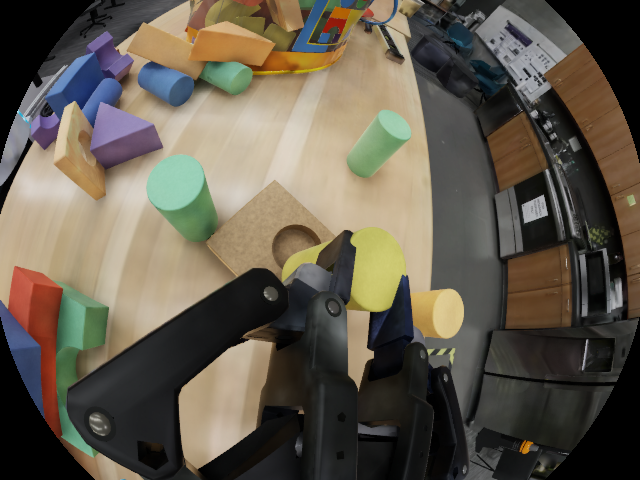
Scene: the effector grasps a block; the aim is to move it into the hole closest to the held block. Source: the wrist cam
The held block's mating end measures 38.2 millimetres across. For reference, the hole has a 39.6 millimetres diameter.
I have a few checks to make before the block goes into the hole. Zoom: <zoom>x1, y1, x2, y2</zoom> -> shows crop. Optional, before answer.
<zoom>210, 170, 420, 380</zoom>
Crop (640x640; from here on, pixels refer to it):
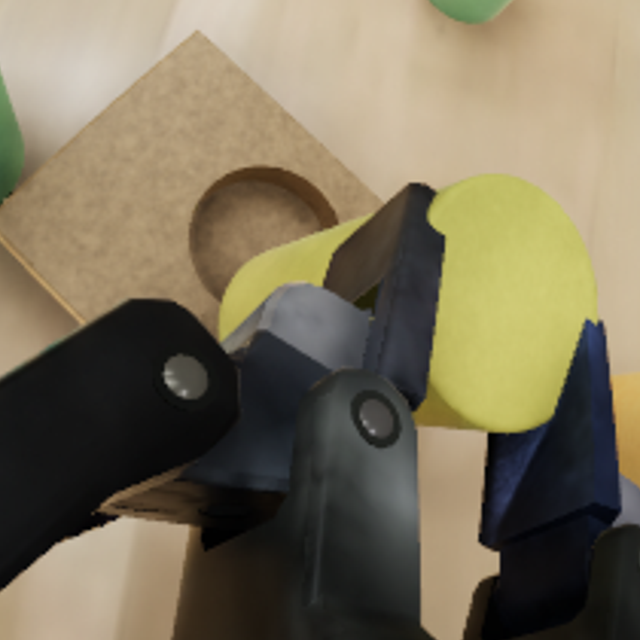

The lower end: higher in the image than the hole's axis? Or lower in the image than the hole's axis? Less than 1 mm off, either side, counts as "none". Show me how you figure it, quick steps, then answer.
Lower end at x=294, y=328, hole at x=267, y=241
Gap along the axis ≈ 8.2 mm
Pushed straight in, it lands at x=285, y=331
Its miss has a component of 89.4 px down in the image
Scale that way ≈ 4.01 px/mm
Offset = 89.4 / 4.01 = 22.3 mm
Answer: lower

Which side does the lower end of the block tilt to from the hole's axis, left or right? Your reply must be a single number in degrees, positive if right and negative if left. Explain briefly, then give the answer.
Lower end at x=294, y=328
50 mm back along its center line: x=421, y=316
If it were straight, that would be at x=369, y=298
The difference has a component of 54.5 px right
At about 5.52 px/mm, that's 54.5 / 5.52 = 9.9 mm
Its top leans asin(9.9 / 50) = 11° that way, so its lower end points left
Answer: -11

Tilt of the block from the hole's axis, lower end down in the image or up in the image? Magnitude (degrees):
up, 3°

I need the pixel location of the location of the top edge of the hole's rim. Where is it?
x=269, y=165

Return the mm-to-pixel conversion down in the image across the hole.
3.9
